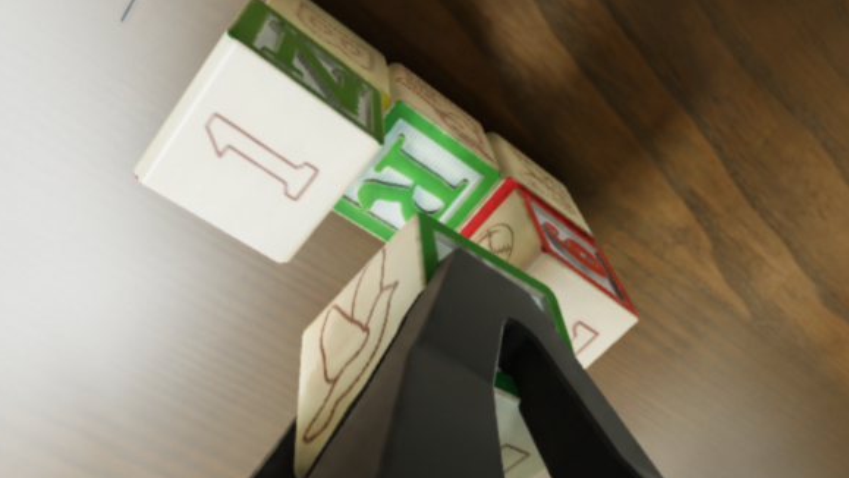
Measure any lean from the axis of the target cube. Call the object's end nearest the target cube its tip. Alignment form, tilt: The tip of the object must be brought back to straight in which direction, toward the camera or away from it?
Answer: The tip must be brought back 10° away from the camera.
